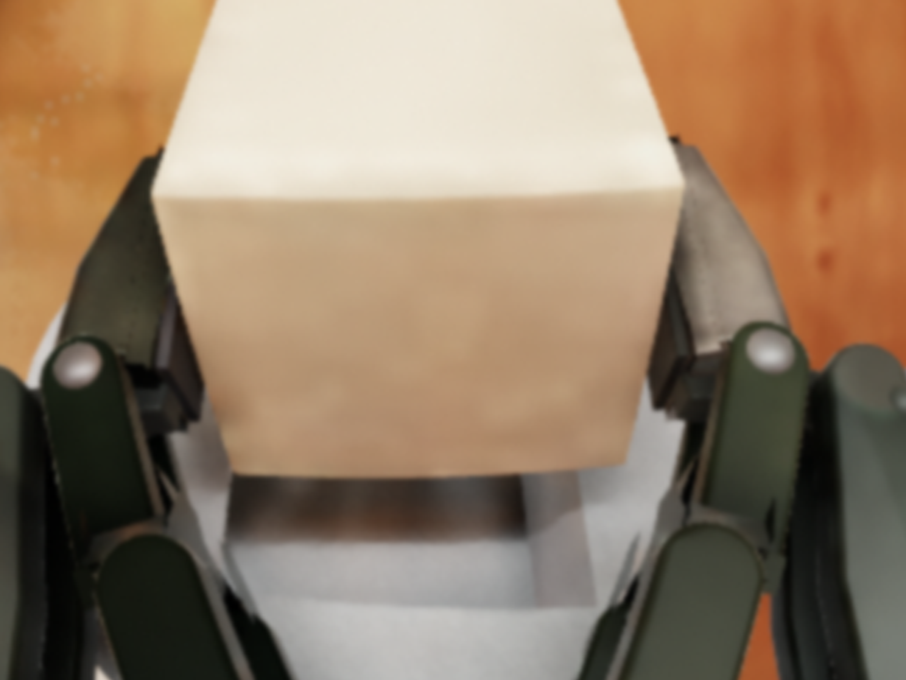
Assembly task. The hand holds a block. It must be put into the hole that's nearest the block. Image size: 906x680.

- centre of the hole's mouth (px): (409,438)
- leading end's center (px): (425,322)
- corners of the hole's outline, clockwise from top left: (254,277), (551,310), (598,607), (217,589)
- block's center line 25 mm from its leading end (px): (421,218)
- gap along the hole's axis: 18 mm
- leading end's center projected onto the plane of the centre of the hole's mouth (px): (405,379)
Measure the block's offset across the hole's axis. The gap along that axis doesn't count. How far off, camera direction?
12 mm too far from the camera.
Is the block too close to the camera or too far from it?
Too far
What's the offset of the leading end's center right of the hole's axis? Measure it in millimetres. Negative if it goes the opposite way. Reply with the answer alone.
-4
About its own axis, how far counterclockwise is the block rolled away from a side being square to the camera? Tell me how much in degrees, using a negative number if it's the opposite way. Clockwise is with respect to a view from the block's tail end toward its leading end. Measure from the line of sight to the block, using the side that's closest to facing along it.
0
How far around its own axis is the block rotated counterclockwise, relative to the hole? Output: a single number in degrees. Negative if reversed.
-1
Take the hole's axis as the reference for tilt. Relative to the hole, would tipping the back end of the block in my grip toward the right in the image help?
Yes
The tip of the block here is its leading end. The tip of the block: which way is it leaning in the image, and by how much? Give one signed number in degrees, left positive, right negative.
-13°
